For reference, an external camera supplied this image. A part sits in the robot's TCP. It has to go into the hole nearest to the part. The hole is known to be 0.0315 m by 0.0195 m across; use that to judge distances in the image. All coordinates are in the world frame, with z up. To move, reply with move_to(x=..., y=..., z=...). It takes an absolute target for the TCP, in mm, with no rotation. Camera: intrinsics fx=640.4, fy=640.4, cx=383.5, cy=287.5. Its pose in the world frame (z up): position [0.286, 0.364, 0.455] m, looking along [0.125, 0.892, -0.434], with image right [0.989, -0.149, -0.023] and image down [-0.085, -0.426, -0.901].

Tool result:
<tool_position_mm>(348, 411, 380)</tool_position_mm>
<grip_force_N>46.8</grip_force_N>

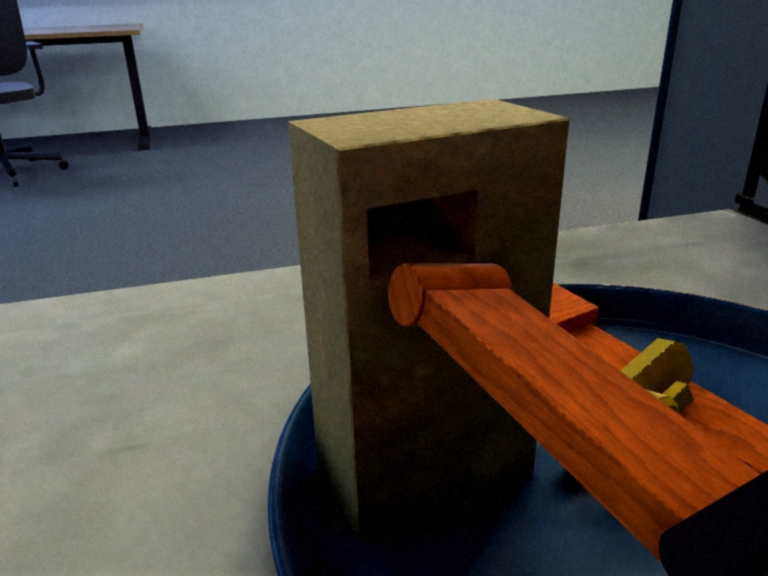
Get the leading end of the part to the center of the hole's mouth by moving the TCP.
move_to(x=348, y=425, z=386)
